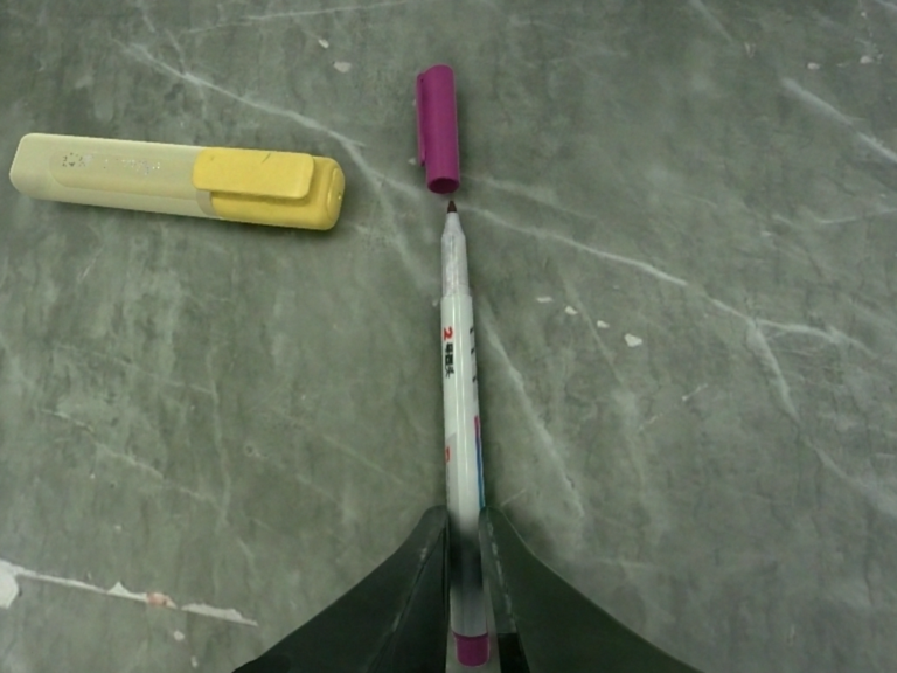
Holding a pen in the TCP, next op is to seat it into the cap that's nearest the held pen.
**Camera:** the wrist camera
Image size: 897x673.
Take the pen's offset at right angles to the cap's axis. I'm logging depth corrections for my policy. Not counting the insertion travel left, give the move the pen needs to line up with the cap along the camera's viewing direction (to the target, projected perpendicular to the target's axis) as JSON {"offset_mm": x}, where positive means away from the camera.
{"offset_mm": -4.5}
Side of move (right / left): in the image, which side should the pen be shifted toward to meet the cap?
Left
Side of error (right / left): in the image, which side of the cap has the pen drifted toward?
Right
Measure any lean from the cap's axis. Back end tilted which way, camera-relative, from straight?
Toward the camera.
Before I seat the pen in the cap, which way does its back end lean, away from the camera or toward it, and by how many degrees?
Toward the camera, by 4 degrees.
